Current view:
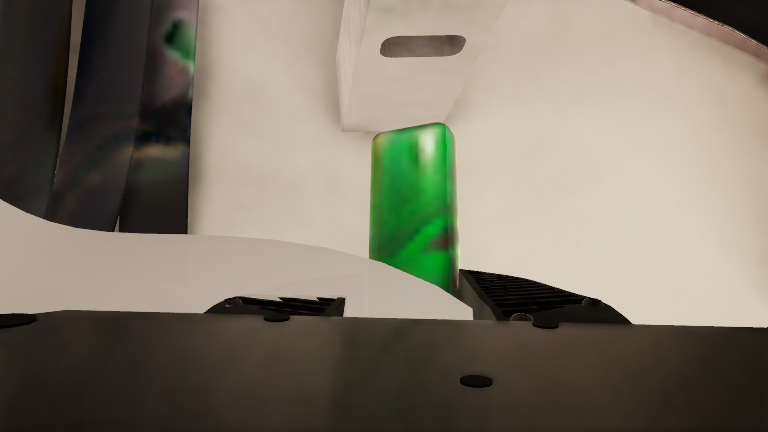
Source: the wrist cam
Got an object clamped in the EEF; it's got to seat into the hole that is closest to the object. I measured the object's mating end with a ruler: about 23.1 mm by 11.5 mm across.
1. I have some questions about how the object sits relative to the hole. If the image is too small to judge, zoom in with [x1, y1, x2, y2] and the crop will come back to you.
[200, 0, 590, 390]
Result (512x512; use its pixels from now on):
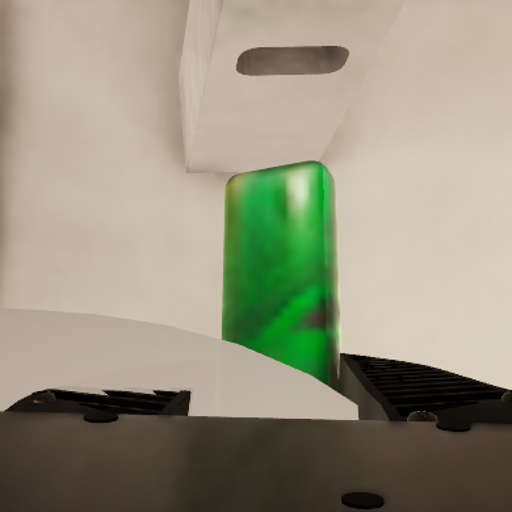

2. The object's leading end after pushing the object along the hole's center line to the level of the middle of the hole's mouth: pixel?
[268, 70]

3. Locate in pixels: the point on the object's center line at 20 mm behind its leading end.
[279, 260]

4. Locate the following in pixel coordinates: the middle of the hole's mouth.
[292, 61]

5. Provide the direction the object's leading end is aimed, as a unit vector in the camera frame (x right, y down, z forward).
[0.03, -0.92, 0.38]

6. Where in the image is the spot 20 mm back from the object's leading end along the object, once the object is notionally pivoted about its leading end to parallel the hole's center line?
[290, 264]

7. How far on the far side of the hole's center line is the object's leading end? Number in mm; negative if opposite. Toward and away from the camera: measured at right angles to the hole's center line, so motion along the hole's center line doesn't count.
3.0

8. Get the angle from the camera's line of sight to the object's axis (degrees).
61°

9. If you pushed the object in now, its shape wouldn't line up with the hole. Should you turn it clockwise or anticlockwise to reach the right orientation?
Turn it clockwise.

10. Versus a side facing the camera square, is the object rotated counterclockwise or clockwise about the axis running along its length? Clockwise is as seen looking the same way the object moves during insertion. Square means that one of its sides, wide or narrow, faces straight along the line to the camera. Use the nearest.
Counterclockwise

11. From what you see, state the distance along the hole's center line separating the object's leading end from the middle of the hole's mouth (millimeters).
23.6 mm

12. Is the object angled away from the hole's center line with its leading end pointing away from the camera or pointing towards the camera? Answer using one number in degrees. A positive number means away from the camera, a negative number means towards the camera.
8

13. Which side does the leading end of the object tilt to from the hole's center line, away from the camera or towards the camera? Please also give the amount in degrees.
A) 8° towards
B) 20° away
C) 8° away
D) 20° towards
C

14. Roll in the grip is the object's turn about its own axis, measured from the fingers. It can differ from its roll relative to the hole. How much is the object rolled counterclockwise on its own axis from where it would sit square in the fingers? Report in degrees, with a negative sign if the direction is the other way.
21

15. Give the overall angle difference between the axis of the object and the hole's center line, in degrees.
10°
